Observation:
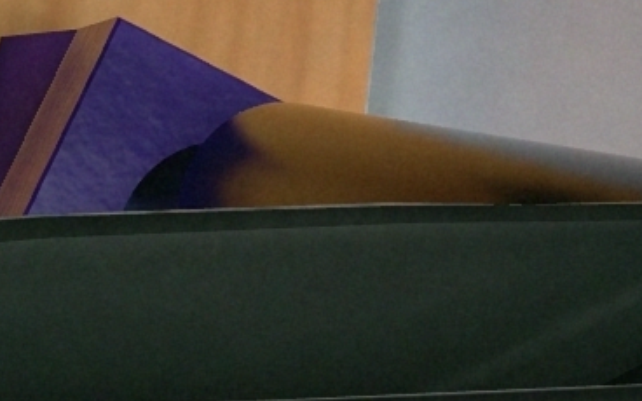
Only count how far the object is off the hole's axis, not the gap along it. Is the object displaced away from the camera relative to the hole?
Yes
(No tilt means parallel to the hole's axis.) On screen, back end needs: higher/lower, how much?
Higher, 4.1°
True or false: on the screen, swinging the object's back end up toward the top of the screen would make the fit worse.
False
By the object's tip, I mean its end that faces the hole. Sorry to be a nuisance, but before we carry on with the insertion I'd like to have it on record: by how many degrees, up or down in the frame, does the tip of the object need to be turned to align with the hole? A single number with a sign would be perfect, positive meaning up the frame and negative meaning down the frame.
-4.1°
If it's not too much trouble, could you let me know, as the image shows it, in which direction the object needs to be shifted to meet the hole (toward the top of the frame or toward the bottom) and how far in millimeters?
Toward the bottom of the frame, 9.1 mm
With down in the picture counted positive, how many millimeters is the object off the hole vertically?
-9.1 mm
